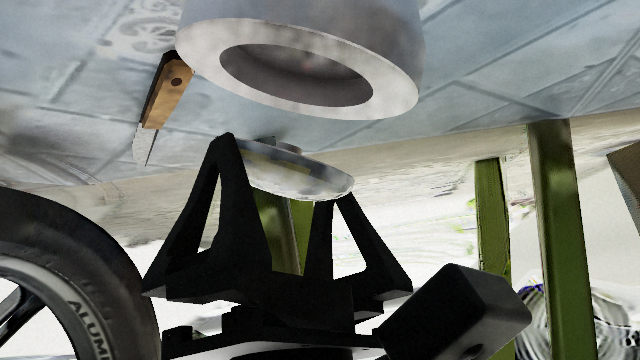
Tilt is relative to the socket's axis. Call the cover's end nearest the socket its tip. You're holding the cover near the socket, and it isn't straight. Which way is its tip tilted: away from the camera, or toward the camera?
toward
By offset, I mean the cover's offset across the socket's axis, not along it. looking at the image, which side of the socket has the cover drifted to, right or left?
right
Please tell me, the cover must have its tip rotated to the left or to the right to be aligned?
To the left.
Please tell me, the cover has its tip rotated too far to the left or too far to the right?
Too far to the right.
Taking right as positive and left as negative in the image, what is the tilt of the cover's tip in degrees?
4.2°
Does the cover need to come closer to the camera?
Yes.
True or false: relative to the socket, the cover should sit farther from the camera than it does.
False
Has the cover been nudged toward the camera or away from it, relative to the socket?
Away from it
